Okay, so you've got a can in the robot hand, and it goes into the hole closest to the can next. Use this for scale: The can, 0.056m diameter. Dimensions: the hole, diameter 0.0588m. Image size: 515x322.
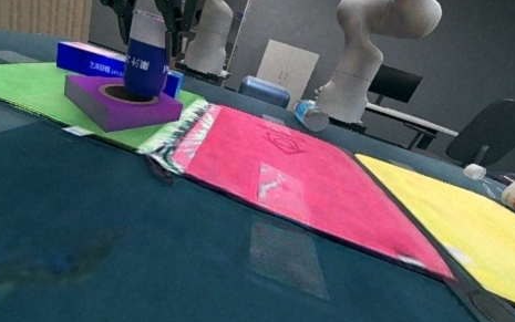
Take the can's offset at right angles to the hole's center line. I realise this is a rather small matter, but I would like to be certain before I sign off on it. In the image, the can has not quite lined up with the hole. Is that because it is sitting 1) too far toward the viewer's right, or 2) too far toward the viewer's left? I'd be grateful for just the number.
1
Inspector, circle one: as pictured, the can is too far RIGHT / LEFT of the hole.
Right
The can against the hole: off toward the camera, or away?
away
